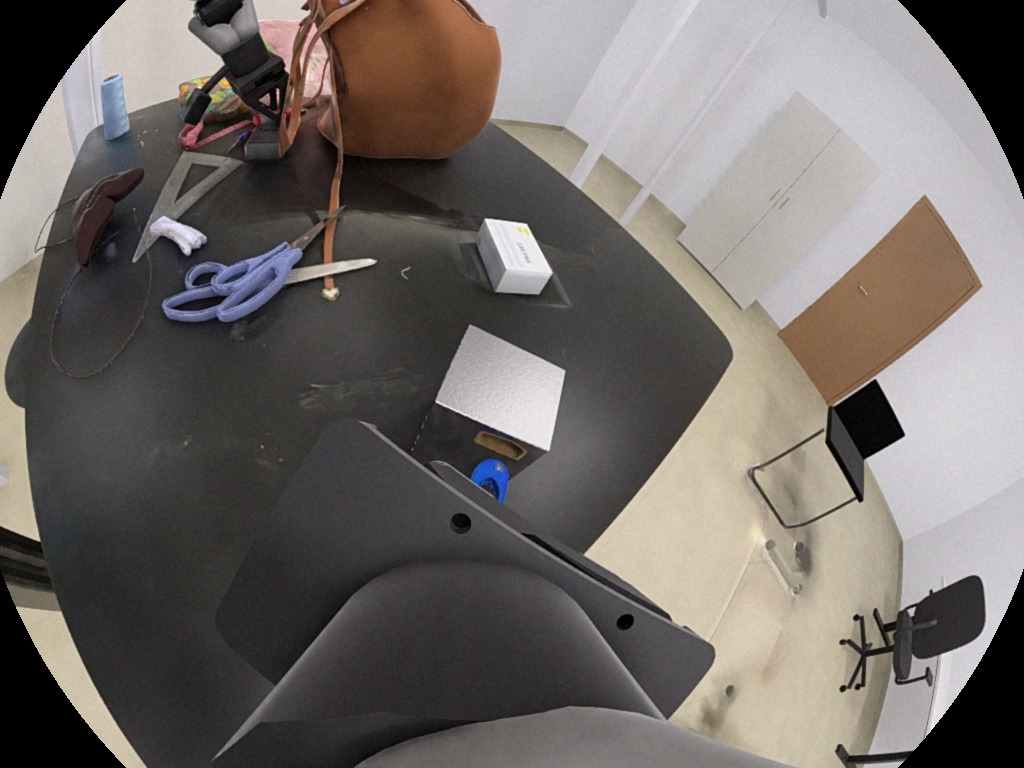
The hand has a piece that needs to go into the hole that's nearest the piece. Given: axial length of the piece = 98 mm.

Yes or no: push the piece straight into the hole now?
No. Tilt the piece's back end 4° away from the camera, pivoting on its leading end. Then guide it straight in.
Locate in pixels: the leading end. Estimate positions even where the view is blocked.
(495, 462)
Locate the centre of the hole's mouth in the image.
(501, 445)
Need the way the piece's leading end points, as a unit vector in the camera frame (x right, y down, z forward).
[0.23, -0.72, 0.66]
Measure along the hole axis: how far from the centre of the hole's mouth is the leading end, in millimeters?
10.6 mm
